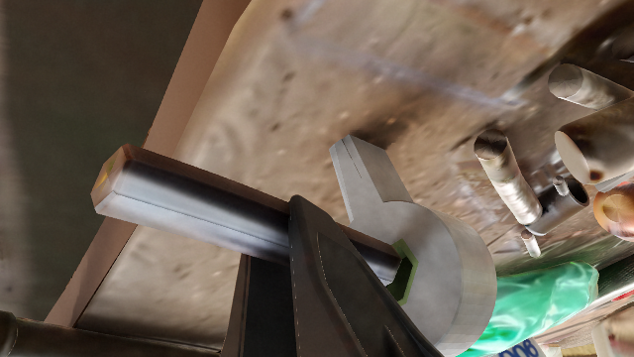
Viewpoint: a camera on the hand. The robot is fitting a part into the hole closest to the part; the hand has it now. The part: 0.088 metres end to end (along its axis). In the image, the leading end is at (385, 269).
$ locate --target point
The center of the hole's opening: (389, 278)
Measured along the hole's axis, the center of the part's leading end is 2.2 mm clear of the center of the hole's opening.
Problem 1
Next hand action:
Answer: Swing the part's back end 6° toward the bottom of the picture and 3° nearer to the camera, pivoting on its leading end. Shift the part 2.5 mm toward the bottom of the picture. Then guide it straight in.
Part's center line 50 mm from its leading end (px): (258, 227)
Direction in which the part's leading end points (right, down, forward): [0.68, 0.31, 0.67]
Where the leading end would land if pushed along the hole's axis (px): (390, 270)
